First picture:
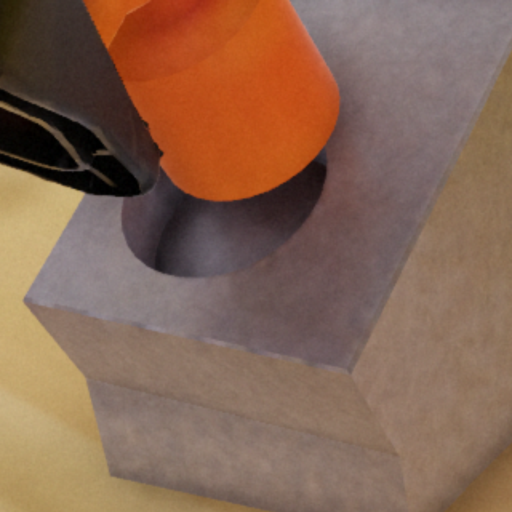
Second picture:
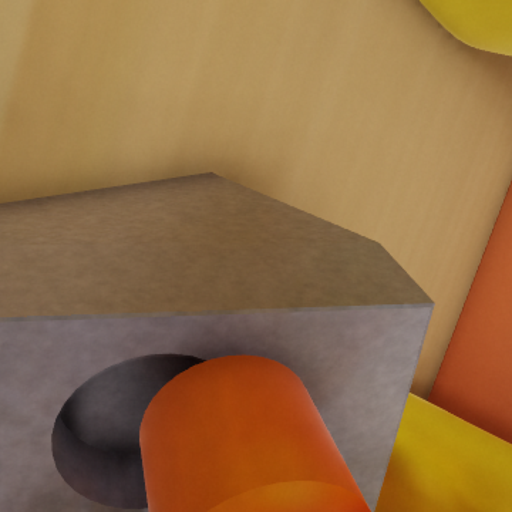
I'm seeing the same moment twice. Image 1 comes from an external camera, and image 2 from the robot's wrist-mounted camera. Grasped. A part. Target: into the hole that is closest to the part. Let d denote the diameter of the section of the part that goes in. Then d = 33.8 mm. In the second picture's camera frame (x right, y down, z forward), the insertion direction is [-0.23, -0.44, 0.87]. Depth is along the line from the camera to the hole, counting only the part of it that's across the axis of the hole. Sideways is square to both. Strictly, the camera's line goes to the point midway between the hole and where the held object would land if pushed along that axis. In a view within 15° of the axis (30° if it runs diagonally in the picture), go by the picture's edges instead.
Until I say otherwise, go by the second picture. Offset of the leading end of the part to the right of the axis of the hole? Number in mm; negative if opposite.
14
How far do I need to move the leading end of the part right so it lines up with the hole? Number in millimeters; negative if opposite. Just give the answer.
-14
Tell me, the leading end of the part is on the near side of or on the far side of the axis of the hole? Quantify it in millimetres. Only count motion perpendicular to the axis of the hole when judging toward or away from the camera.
2 mm to the far side
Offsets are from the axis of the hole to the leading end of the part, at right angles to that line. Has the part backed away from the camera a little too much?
Yes
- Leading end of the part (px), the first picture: (248, 123)
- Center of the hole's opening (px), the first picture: (222, 188)
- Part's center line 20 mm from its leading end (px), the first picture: (203, 45)
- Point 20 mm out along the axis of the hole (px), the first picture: (174, 111)
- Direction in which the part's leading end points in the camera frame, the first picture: [0.38, 0.52, 0.76]
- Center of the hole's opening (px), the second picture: (154, 436)
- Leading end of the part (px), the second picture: (227, 425)
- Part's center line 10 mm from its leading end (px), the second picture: (239, 465)
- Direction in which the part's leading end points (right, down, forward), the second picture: [-0.23, -0.44, 0.87]
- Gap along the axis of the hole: 0 mm
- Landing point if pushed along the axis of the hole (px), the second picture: (226, 424)
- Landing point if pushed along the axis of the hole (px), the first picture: (249, 125)
